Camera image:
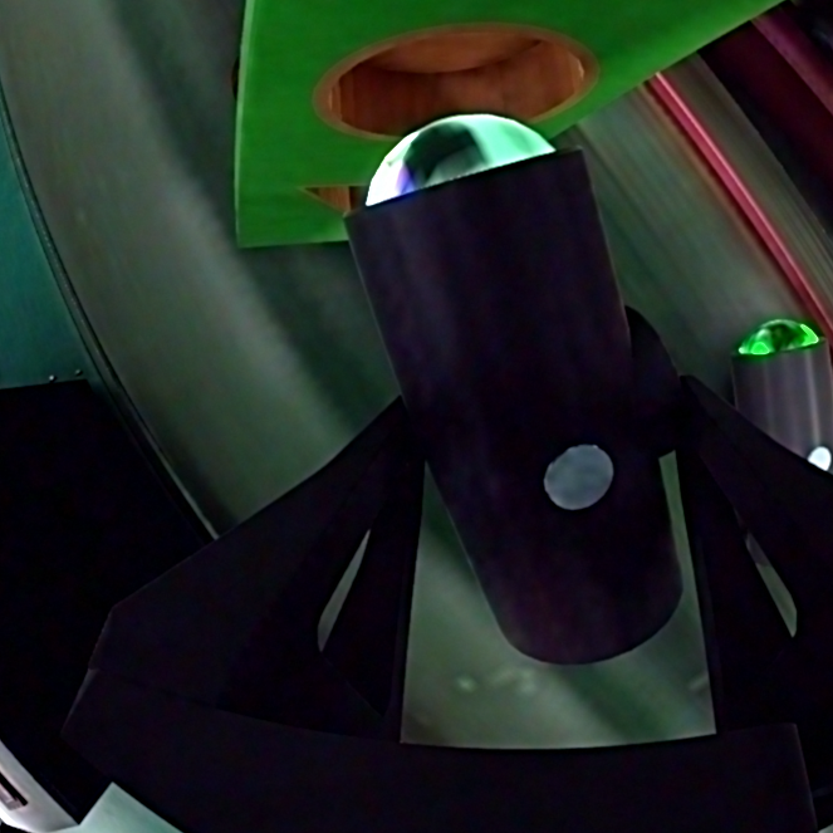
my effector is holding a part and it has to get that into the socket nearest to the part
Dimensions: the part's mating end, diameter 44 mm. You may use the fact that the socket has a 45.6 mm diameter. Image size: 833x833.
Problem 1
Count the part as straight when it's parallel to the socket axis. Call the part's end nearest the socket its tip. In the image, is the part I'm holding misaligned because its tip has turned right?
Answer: No
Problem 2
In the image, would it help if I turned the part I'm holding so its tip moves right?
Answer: Yes
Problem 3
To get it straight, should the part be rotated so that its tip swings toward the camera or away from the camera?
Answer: Away from the camera
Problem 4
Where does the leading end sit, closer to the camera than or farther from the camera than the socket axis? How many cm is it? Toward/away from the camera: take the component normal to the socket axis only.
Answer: closer, 0.01 cm
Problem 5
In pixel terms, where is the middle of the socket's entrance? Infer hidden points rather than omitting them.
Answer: x=456, y=94
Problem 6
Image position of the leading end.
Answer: x=445, y=120
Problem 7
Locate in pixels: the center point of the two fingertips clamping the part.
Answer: x=547, y=409
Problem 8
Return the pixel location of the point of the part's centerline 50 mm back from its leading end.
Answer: x=521, y=382
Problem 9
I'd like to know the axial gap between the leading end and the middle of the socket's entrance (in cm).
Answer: 0.48 cm
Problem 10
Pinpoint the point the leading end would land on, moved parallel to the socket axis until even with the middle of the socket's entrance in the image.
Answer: x=442, y=96
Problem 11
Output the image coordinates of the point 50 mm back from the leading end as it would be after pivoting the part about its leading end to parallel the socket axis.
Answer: x=482, y=408
